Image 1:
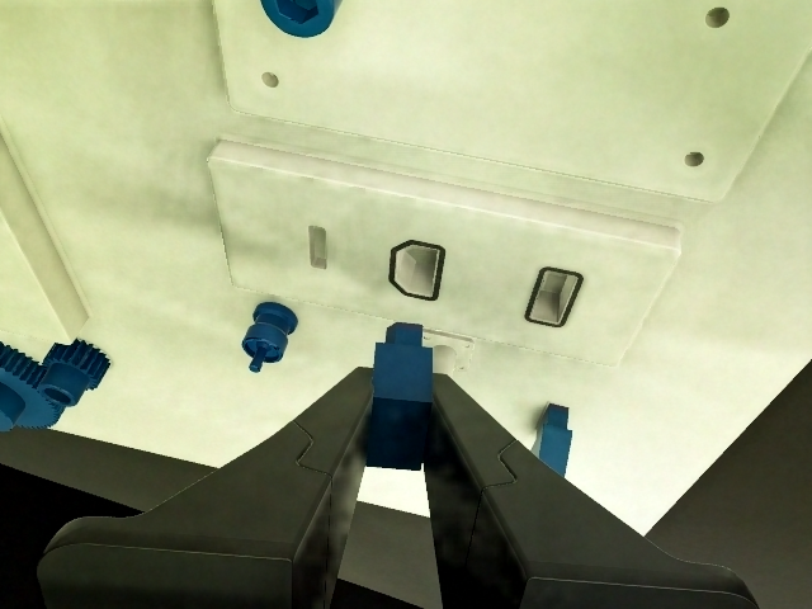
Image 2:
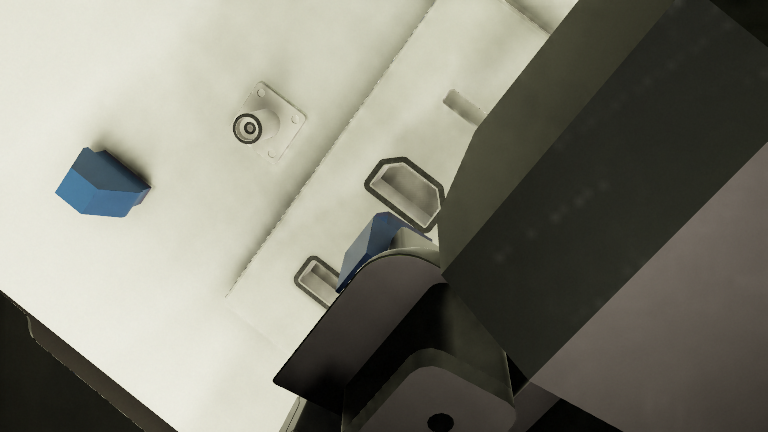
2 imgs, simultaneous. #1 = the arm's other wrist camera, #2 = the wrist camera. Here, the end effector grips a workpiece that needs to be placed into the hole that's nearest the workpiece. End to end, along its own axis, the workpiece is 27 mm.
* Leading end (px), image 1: (401, 350)
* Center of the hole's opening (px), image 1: (416, 270)
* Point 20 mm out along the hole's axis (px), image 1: (400, 328)
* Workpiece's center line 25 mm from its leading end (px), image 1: (397, 430)
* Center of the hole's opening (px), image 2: (408, 191)
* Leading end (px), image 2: (401, 237)
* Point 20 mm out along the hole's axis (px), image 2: (394, 205)
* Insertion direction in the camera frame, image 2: [0.21, -0.20, 0.96]
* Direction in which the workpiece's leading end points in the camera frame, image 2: [0.10, -0.46, 0.88]
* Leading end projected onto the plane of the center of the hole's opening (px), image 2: (422, 211)
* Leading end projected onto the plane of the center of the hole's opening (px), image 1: (426, 256)
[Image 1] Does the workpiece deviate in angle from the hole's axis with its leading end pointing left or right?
Left
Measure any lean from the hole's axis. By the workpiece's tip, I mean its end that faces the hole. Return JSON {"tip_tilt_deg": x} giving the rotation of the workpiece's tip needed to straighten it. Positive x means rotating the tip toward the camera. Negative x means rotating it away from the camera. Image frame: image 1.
{"tip_tilt_deg": 15}
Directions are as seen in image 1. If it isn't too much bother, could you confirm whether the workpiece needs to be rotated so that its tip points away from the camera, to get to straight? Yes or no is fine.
No
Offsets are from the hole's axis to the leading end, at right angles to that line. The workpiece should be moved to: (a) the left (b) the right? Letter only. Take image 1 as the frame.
a
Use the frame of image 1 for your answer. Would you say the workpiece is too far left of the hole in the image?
No
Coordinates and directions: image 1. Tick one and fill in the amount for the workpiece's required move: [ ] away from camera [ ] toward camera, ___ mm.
Away from camera, 7 mm
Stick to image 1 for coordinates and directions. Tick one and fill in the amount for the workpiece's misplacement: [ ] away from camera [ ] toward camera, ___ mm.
Toward camera, 7 mm
